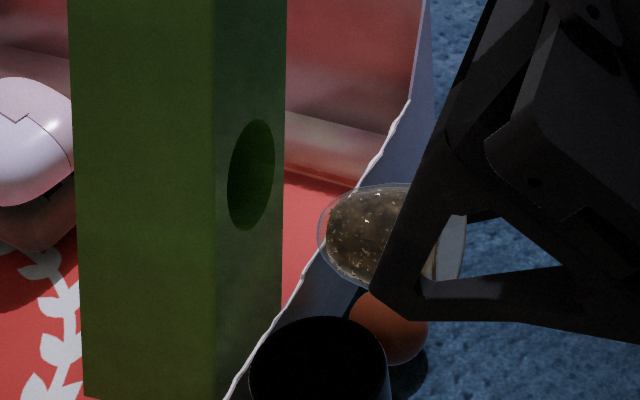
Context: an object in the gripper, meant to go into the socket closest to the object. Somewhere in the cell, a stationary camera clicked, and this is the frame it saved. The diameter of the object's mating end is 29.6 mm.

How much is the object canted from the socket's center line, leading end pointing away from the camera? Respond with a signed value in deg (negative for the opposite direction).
1
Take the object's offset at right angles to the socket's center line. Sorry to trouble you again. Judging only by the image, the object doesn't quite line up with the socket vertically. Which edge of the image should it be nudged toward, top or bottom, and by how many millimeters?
Top, 11 mm
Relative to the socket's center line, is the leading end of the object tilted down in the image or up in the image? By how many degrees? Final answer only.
Down, 1°
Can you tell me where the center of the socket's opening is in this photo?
[252, 175]
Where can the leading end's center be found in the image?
[324, 229]
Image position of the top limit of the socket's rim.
[261, 118]
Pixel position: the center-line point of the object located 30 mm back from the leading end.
[434, 245]
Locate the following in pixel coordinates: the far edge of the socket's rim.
[273, 179]
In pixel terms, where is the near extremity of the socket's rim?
[228, 170]
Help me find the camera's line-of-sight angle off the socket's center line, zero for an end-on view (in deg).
66°
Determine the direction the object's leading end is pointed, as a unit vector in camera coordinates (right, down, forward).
[-0.93, -0.13, 0.35]
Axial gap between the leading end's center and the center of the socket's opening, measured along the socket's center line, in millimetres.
23 mm
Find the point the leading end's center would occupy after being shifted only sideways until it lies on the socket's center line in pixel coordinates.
[330, 187]
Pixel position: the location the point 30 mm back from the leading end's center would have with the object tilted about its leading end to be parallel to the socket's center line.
[434, 247]
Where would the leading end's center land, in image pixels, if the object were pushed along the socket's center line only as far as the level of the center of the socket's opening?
[246, 216]
